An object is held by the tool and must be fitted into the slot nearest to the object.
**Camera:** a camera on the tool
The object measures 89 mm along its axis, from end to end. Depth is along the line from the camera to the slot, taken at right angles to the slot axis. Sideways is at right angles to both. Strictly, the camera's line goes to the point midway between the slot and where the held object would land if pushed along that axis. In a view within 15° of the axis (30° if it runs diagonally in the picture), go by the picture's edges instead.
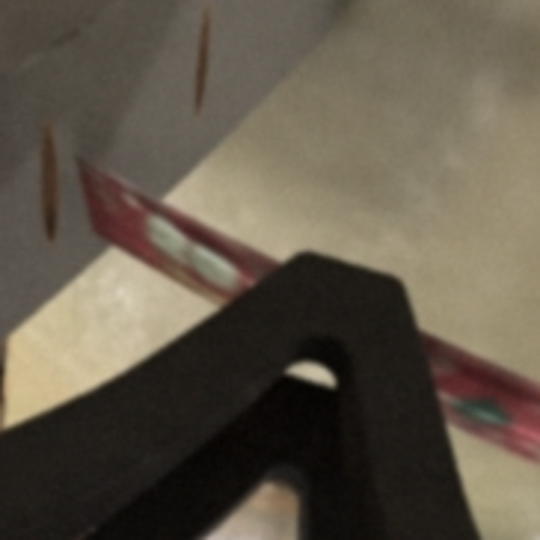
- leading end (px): x=83, y=196
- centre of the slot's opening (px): x=49, y=188

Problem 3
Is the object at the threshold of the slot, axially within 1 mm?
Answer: no
